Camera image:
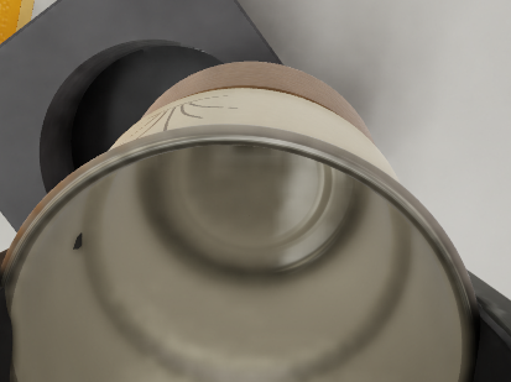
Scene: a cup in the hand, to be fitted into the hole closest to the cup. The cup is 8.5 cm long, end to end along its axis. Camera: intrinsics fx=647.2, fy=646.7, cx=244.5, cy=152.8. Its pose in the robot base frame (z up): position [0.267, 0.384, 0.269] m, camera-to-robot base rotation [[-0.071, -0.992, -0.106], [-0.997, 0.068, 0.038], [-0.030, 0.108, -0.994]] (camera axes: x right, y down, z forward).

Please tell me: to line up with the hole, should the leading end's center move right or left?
left
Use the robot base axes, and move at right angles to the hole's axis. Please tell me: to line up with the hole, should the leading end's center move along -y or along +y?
+y
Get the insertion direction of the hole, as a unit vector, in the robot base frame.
[0.00, 0.00, -1.00]
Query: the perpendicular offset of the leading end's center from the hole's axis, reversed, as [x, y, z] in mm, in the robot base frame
[6.2, 30.4, 0.0]
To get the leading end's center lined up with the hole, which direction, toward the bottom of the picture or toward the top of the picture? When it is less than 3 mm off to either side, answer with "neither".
up
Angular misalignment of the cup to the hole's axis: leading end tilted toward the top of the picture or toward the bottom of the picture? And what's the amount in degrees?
12° up
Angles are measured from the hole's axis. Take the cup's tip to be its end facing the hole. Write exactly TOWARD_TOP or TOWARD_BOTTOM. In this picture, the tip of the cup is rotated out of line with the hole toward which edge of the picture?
TOWARD_TOP
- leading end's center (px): (252, 178)
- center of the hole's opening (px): (154, 156)
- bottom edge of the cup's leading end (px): (253, 275)
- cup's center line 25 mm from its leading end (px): (248, 214)
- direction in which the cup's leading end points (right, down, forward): [0.05, -0.32, 0.95]
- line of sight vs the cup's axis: 21°
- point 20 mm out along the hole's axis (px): (142, 164)
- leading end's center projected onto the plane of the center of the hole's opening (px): (253, 170)
